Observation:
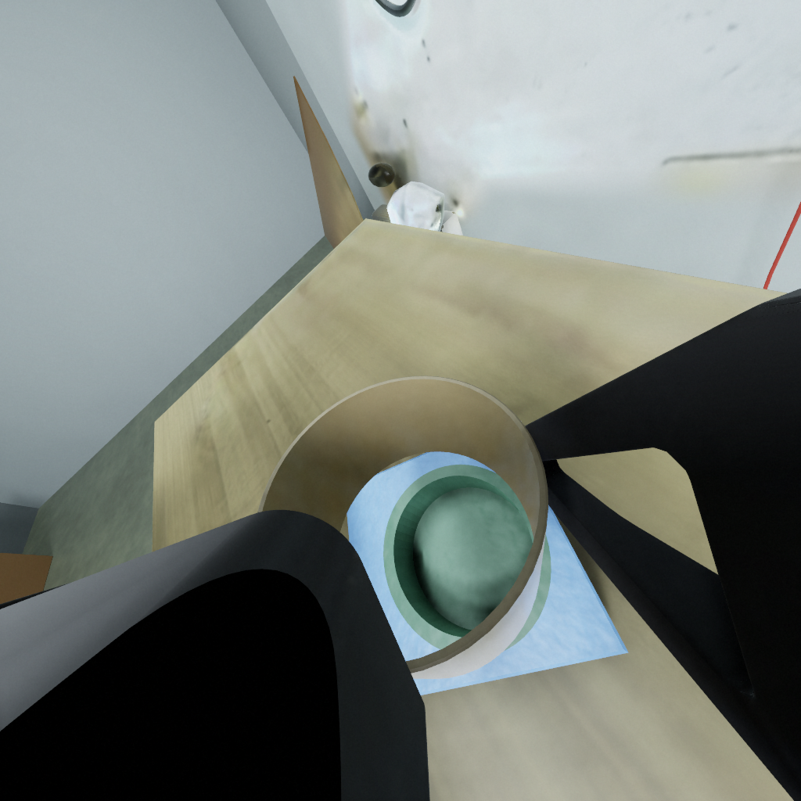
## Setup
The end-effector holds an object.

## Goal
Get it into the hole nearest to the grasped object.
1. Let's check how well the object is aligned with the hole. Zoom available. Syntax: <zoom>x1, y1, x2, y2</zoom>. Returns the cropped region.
<zoom>330, 330, 680, 680</zoom>
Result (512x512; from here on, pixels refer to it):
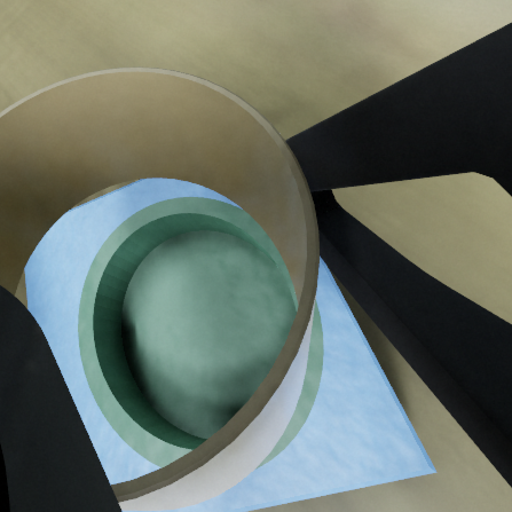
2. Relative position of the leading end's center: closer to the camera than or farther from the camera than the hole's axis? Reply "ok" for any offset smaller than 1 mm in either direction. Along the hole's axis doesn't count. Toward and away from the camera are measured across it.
closer
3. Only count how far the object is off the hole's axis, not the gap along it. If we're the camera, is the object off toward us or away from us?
toward us
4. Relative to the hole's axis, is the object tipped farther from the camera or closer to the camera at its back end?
closer
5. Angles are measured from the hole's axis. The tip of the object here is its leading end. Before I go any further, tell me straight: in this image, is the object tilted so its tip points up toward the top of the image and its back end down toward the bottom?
No
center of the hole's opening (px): (185, 316)
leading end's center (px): (141, 301)
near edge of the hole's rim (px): (298, 357)
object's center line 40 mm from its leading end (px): (94, 233)
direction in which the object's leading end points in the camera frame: [0.30, 0.67, 0.68]
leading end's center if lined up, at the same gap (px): (117, 291)
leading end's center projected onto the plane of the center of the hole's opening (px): (204, 324)
